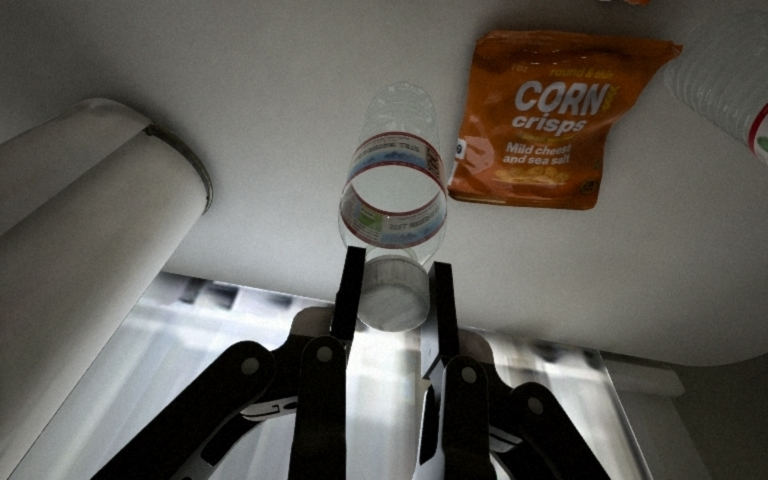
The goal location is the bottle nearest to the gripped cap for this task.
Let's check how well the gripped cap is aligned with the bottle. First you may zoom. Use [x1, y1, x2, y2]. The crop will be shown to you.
[290, 100, 570, 380]
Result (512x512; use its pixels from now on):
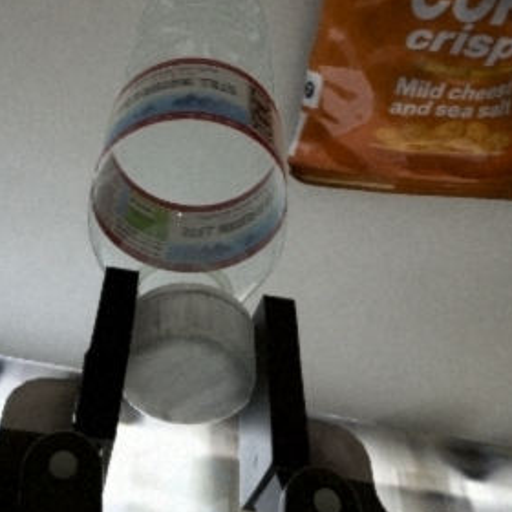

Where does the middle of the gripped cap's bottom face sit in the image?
(188, 332)

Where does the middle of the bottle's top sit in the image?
(180, 298)

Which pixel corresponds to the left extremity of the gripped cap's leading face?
(122, 327)

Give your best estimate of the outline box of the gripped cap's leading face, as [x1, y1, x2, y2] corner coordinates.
[123, 282, 253, 375]

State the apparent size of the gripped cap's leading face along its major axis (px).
131

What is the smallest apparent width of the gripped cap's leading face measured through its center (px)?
93

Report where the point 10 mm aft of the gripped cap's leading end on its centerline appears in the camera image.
(186, 367)

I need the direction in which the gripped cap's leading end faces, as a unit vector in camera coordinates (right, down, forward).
[0.05, -0.62, 0.79]

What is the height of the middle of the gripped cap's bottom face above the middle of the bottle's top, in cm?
3.06

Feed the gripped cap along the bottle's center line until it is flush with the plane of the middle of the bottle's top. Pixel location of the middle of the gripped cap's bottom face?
(194, 237)

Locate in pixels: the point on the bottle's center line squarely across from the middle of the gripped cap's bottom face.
(172, 391)

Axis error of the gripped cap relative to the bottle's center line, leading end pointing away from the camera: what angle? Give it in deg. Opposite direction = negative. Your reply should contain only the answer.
6

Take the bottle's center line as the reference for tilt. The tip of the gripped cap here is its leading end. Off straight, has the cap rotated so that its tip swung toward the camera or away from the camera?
Away from the camera

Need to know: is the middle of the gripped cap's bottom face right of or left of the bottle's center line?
right

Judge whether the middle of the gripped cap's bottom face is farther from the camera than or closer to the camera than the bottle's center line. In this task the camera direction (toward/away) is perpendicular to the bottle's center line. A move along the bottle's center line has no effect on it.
closer

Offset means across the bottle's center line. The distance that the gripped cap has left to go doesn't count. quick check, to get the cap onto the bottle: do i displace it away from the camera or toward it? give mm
away from the camera, 23.3 mm
